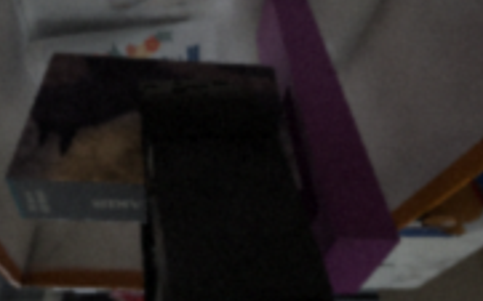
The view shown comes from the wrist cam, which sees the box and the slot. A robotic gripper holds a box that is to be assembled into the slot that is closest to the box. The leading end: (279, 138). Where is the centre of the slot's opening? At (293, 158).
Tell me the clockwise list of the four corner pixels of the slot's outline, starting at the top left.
(288, 83), (319, 210), (298, 249), (275, 123)

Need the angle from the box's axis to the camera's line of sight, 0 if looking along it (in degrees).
74 deg

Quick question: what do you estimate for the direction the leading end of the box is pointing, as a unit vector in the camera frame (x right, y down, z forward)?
[0.99, 0.06, 0.10]

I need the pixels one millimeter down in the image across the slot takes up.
2.7

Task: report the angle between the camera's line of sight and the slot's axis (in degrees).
73 deg

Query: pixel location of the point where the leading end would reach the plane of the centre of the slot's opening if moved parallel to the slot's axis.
(296, 139)

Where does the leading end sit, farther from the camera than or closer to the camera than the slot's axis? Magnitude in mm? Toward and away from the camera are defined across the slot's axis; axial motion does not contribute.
Hard to tell from this view: somewhere between 16 mm closer and 1 mm closer. A closer look or another angle would help.

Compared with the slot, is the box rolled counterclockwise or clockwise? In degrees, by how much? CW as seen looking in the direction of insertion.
Clockwise, 2 deg
